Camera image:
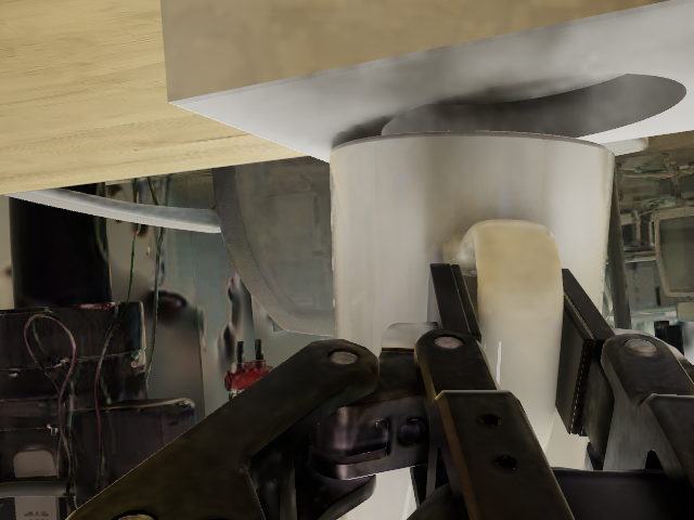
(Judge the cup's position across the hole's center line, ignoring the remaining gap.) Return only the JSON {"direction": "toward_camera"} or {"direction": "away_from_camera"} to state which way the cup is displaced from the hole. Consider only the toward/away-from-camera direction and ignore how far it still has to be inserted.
{"direction": "away_from_camera"}
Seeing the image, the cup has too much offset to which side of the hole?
The left
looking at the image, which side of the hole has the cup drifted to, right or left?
left
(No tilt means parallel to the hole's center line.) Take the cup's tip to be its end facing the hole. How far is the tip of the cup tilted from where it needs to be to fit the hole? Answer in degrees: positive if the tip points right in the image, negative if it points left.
+7°
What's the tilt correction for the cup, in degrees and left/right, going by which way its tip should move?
7° left
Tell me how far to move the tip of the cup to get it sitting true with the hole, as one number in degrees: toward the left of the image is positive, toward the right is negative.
7°
